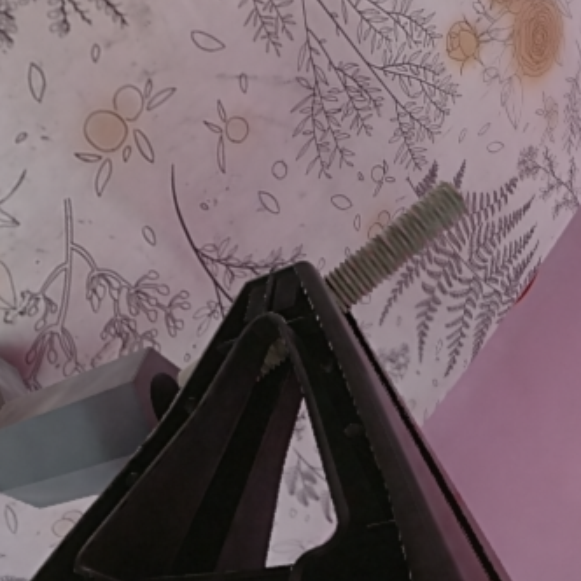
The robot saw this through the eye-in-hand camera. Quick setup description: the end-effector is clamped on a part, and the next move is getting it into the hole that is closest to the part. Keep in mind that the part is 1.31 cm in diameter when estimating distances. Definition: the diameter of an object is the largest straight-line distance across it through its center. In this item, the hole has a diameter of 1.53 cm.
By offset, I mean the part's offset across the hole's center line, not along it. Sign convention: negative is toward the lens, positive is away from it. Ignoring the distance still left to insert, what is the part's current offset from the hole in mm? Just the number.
-9
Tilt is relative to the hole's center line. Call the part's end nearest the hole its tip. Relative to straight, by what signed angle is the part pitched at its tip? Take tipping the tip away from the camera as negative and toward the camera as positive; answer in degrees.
+8°
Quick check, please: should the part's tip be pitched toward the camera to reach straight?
No
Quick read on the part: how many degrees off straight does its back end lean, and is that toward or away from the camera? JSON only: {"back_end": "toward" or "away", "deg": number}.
{"back_end": "away", "deg": 8}
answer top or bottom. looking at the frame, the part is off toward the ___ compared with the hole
bottom
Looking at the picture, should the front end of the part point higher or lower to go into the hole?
higher
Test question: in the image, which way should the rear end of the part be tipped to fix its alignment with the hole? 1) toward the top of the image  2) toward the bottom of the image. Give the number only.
2
